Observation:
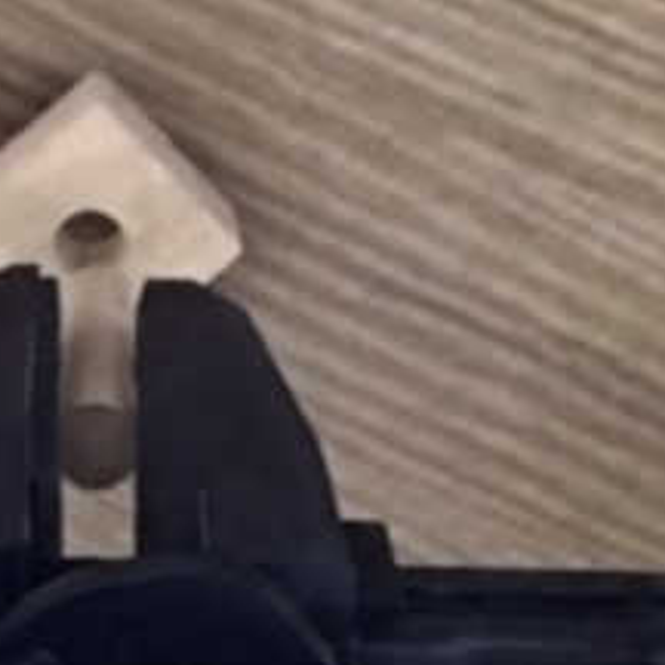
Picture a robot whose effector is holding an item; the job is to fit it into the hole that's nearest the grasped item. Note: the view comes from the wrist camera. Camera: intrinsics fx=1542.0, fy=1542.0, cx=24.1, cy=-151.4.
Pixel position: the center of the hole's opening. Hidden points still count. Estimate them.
(90, 247)
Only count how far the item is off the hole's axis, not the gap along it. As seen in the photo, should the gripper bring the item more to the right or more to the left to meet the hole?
It should bring it more to the left.
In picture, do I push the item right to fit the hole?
No
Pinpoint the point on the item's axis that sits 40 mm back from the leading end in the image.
(96, 421)
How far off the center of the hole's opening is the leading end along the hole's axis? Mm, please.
9.1 mm
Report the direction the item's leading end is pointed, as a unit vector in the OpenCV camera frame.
[0.06, -0.03, 1.00]
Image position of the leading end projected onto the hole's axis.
(89, 273)
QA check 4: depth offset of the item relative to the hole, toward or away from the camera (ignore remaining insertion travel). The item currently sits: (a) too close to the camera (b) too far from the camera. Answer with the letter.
b
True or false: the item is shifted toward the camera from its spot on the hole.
False
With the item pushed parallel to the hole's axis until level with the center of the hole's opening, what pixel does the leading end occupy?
(101, 269)
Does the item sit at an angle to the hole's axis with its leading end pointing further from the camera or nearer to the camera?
further
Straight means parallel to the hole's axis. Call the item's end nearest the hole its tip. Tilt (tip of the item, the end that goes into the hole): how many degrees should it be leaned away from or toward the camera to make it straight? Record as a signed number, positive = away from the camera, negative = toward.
-5°
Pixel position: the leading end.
(101, 297)
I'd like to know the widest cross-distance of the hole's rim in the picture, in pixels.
73 px
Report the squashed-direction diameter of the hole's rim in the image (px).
70 px
